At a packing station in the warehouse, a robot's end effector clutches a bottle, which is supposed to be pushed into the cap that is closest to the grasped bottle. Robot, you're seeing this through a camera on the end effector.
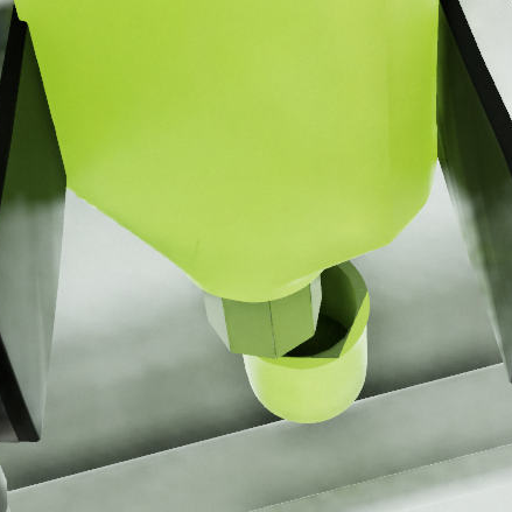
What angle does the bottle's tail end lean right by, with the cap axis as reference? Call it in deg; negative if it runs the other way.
1
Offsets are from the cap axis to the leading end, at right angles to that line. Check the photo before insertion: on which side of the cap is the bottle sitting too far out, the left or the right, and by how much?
The left, 5 mm
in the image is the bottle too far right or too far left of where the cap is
too far left
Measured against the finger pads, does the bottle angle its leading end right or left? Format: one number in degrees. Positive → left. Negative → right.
0
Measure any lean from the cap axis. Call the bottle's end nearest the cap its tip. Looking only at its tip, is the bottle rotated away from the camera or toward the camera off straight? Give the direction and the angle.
Toward the camera, 5°
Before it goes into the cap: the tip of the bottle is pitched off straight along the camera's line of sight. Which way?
Toward the lens
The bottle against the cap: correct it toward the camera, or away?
away
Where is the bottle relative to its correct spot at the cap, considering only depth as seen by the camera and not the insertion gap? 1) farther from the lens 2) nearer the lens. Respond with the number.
2
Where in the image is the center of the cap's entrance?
(299, 303)
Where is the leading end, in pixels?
(265, 308)
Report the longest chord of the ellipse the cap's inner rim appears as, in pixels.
114
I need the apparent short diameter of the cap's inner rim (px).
103
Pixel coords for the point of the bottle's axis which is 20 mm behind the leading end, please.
(251, 198)
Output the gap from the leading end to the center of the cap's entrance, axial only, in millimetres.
13
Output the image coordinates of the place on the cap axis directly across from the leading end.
(292, 246)
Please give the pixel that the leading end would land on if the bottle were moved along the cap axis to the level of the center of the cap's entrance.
(273, 364)
